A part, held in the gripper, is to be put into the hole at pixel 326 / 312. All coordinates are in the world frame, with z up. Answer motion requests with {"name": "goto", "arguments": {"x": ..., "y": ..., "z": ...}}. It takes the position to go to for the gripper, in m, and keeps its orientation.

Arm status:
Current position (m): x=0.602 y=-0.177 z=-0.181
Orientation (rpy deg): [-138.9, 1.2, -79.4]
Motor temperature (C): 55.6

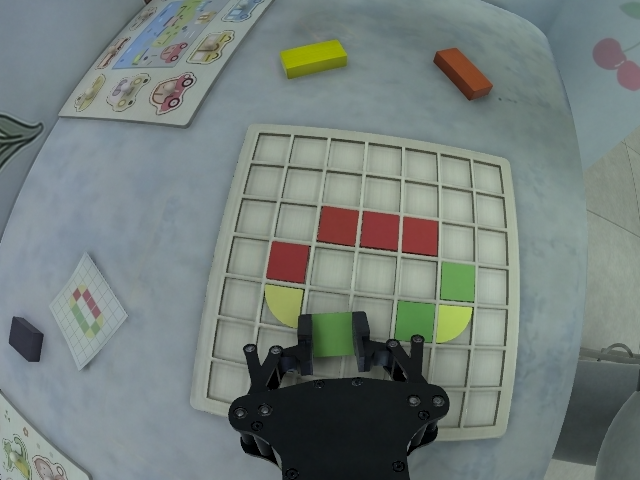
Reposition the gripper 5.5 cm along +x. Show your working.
Now at x=0.602 y=-0.177 z=-0.181
Move by x=0.055 y=0.000 z=0.000
x: 0.602 + 0.055 = 0.657
y: -0.177 + 0.000 = -0.177
z: -0.181 + 0.000 = -0.181
So: {"name": "goto", "arguments": {"x": 0.657, "y": -0.177, "z": -0.181}}
